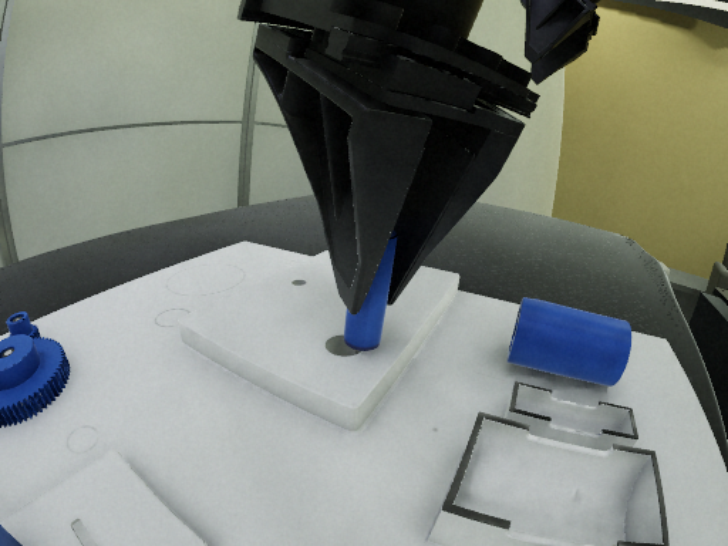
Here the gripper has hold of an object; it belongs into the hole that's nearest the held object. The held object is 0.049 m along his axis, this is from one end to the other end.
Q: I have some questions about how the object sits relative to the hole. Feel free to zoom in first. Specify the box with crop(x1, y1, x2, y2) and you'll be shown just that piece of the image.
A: crop(280, 260, 430, 410)
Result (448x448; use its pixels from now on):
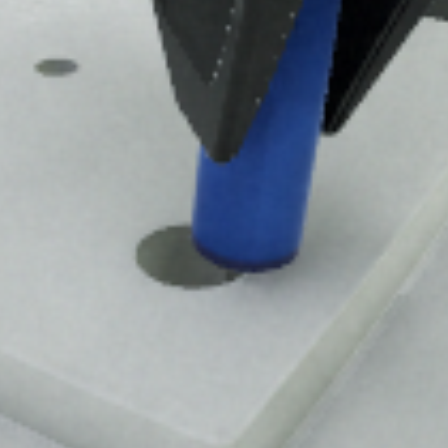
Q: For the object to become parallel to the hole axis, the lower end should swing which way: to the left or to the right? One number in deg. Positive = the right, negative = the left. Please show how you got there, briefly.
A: Lower end at [245, 241]
20 mm back along its center line: [260, 121]
If it were straight, that would be at [252, 116]
The difference has a component of 8.5 px to the right
At about 7.41 px/mm, that's 8.5 / 7.41 = 1.1 mm
Its upper end leans asin(1.1 / 20) = 3° that way, so its lower end points to the left
Answer: +3
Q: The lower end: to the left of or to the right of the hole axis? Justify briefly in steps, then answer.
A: Lower end at [245, 241], hole at [193, 254]
Gap along the axis ≈ 2.0 mm
Pushed straight in, it lands at [245, 252]
Its miss has a component of 51.4 px to the right
Scale that way ≈ 6.91 px/mm
Offset = 51.4 / 6.91 = 7.4 mm
Answer: right
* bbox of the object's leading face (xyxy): [190, 209, 300, 275]
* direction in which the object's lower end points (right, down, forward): [-0.10, 0.90, 0.42]
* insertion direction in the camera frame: [-0.05, 0.93, 0.36]
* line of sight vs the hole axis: 56 degrees
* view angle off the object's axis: 54 degrees
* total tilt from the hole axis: 5 degrees
